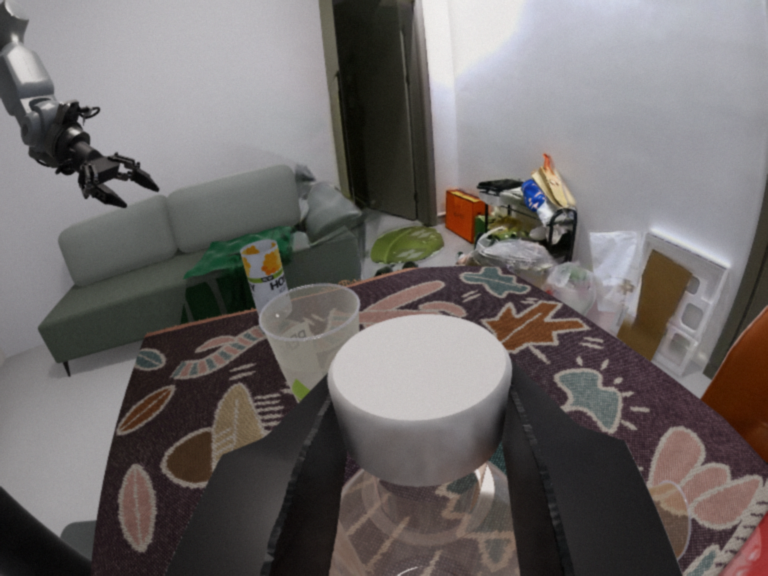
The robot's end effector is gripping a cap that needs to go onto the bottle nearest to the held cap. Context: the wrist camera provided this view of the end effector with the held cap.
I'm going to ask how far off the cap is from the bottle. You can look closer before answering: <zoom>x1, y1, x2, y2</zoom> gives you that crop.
<zoom>250, 226, 600, 576</zoom>
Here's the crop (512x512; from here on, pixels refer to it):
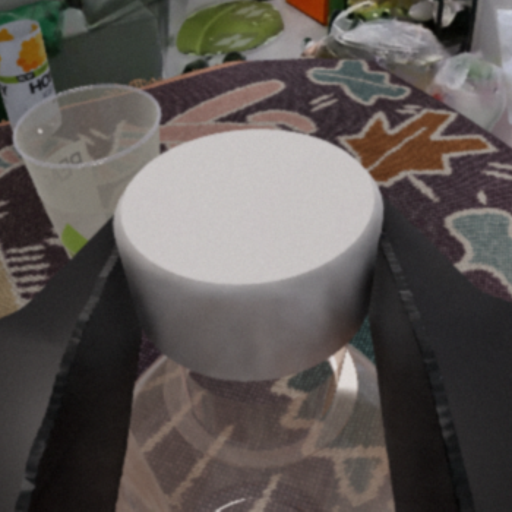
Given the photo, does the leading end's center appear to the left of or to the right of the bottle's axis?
left
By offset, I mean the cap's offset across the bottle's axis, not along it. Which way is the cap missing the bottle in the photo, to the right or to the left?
It's missing it to the left.
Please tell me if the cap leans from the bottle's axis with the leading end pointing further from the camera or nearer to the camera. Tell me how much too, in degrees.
4 deg nearer
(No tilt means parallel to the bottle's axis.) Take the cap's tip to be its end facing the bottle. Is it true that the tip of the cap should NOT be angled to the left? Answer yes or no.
no
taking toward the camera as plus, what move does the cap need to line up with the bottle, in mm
-3.9 mm
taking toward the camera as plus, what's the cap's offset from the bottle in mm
+3.9 mm
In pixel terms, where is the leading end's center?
(252, 282)
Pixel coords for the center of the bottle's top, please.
(261, 375)
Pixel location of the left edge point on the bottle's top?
(163, 374)
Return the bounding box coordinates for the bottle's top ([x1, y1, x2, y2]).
[163, 301, 359, 464]
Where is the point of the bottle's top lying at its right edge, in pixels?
(359, 370)
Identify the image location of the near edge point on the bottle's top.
(261, 465)
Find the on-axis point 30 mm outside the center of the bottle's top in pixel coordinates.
(262, 276)
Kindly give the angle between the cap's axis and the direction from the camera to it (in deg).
44
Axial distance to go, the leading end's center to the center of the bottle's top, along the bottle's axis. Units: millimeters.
33.5 mm
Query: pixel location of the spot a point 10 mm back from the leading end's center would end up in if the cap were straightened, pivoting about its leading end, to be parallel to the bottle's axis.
(251, 230)
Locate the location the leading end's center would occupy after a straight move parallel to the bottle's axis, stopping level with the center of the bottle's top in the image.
(254, 393)
